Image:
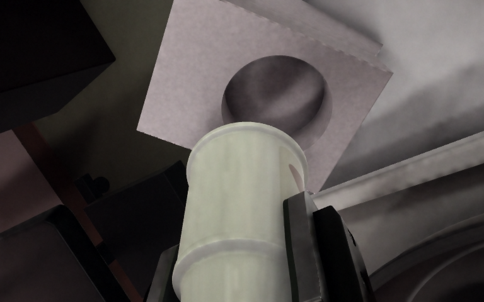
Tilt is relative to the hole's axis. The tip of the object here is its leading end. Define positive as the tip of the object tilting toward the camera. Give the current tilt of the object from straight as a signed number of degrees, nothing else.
4

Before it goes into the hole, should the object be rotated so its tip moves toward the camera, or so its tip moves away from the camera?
It should be rotated so its tip moves away from the camera.

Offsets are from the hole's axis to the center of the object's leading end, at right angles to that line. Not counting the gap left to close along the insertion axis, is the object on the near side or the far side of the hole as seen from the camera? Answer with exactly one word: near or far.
far

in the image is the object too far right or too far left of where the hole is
too far left
